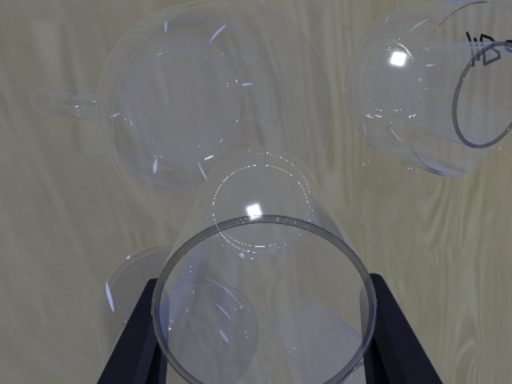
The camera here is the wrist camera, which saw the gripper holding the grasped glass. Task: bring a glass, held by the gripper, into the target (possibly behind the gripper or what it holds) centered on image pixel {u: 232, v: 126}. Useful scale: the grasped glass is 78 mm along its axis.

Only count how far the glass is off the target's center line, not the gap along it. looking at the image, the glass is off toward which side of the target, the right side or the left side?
the right side
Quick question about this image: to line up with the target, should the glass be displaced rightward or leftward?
It should be displaced leftward.
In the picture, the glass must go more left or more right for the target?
More left
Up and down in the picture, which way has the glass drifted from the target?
Down
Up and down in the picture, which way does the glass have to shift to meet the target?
Up
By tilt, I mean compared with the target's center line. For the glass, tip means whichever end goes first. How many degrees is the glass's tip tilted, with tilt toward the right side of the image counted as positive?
25.8°
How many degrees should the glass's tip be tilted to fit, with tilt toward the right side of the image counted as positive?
-25.8°
